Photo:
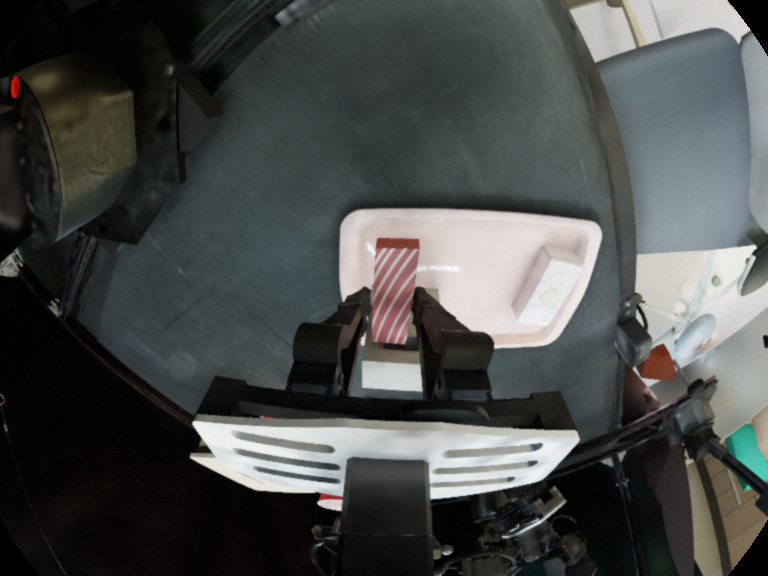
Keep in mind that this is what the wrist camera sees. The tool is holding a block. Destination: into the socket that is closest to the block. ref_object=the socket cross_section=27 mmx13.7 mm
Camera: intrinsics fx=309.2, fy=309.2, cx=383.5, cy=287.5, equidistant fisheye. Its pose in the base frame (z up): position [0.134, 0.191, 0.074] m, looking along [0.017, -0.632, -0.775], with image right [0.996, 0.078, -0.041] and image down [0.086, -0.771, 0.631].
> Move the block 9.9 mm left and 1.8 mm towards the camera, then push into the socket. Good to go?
Not yet. That move goes the wrong way. Swing the block's tail end 2° towards the camera, pivoting on its leading end. Shift the block 9.9 mm right and 1.8 mm towards the camera. Then push it straight in.
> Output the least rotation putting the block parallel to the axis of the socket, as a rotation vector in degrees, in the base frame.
[2, 0, 0]
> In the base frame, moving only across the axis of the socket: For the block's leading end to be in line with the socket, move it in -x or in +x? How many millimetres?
+x, 9.8 mm
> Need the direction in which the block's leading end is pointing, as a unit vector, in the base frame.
[0.03, -1.00, 0.04]
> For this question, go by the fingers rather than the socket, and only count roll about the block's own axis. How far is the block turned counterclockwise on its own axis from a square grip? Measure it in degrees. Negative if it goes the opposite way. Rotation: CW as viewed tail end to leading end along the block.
-2
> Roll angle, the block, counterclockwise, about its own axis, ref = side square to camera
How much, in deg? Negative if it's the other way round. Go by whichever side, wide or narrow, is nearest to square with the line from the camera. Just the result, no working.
0
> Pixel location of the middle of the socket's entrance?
(402, 343)
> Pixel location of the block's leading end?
(388, 337)
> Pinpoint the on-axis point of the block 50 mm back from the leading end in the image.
(393, 281)
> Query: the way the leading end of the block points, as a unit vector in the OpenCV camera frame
[-0.05, 0.80, 0.60]
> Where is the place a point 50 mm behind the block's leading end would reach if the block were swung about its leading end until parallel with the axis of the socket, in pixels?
(393, 282)
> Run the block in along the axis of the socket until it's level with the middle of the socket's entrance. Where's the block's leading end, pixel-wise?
(388, 339)
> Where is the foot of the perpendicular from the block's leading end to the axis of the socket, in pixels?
(402, 341)
